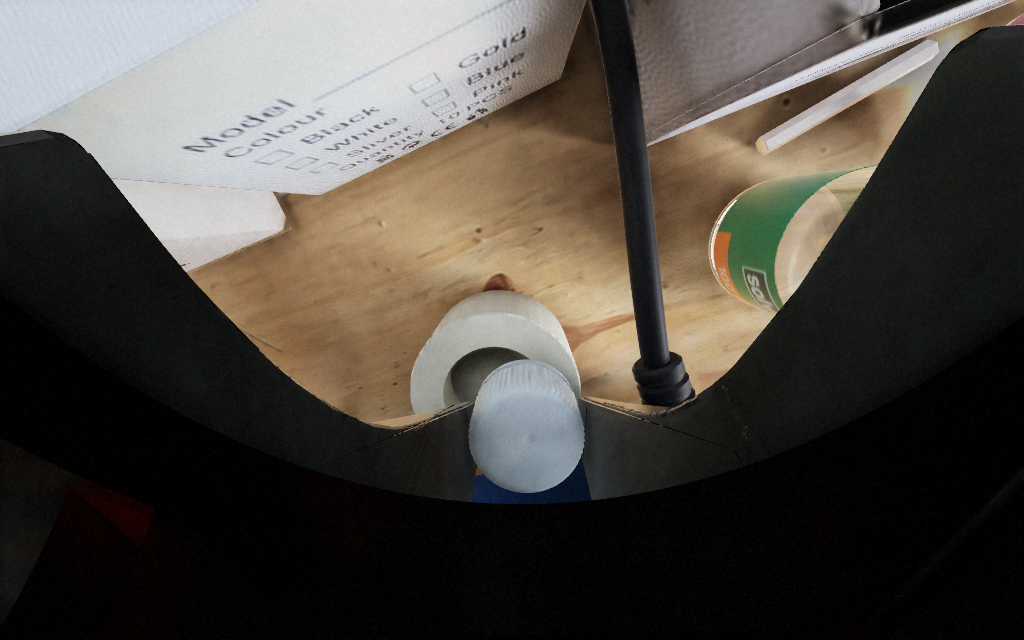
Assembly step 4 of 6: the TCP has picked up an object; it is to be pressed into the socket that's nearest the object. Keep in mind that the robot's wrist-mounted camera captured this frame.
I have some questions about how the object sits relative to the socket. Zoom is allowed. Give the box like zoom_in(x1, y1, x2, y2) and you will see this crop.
zoom_in(410, 230, 700, 520)
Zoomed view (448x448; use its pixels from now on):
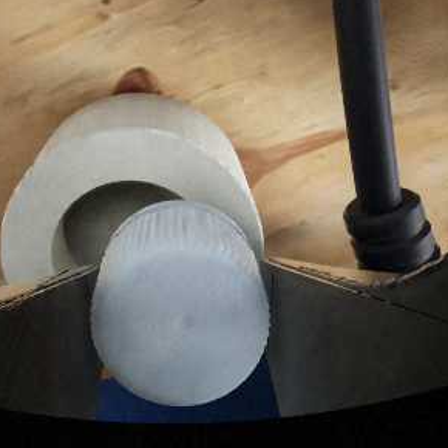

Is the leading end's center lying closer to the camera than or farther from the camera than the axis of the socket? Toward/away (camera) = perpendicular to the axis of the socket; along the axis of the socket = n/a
Farther

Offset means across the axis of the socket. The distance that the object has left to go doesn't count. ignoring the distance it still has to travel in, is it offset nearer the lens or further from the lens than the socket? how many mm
further from the lens, 2.3 mm

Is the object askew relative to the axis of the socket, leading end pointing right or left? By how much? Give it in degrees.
Right, 0.8°

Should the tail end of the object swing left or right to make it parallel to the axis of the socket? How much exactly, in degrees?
Right, 0.8°

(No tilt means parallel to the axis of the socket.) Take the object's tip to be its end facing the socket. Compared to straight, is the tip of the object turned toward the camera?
No

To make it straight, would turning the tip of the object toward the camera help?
Yes
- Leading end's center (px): (178, 273)
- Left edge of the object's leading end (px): (102, 269)
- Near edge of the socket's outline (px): (134, 180)
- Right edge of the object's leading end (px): (255, 277)
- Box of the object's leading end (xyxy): [102, 199, 255, 344]
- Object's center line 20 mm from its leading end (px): (179, 319)
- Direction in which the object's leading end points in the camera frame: [0.03, -0.18, 0.98]
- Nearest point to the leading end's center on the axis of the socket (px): (130, 261)
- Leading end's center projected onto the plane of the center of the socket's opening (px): (178, 268)
